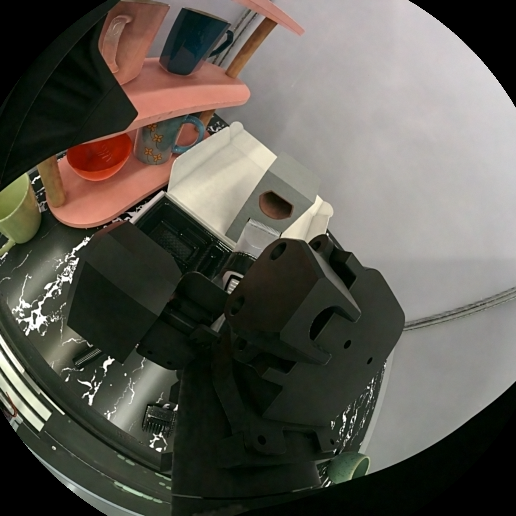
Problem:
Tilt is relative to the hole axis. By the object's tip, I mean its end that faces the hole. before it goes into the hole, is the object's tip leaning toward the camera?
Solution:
yes

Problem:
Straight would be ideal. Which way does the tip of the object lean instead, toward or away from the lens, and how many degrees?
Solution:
Toward the lens, 3.3°

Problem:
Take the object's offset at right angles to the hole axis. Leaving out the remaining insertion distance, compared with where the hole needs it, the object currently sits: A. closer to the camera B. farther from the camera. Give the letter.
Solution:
B
